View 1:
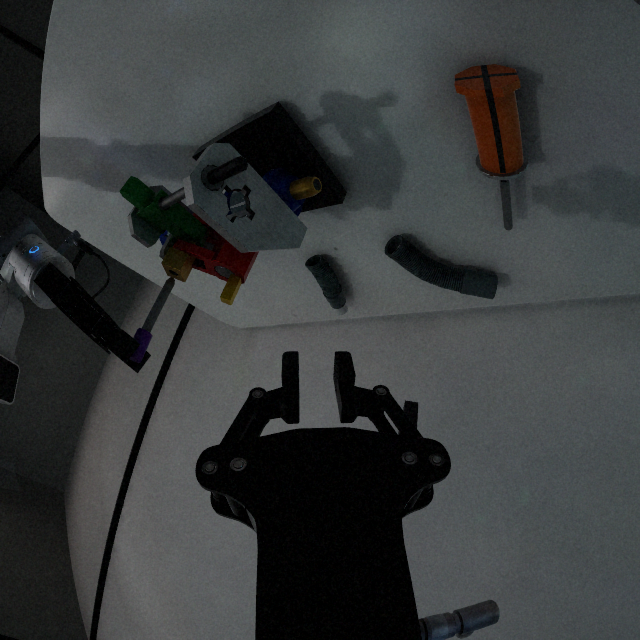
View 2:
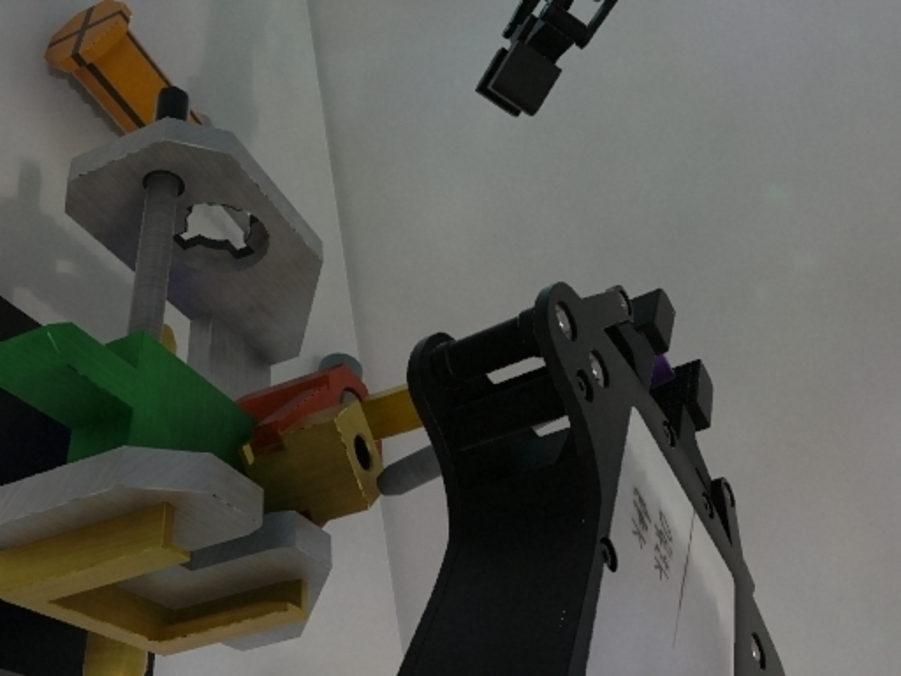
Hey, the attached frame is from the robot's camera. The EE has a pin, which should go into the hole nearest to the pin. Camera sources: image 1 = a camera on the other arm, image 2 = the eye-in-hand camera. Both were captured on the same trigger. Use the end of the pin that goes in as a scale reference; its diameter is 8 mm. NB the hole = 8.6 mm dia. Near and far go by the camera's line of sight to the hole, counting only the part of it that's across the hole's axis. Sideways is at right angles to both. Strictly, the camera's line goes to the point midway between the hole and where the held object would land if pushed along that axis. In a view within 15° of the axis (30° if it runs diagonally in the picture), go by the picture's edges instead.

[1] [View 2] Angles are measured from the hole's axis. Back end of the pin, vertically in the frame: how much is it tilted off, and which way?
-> 9°, up

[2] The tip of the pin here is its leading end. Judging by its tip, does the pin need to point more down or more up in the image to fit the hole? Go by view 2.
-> up

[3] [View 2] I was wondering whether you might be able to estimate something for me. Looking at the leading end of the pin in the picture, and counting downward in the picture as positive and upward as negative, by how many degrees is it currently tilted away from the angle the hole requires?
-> +9°

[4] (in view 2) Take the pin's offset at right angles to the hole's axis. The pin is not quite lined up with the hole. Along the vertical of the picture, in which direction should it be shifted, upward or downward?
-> Upward

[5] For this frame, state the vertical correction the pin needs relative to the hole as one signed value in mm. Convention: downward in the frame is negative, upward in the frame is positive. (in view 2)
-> +9.4 mm
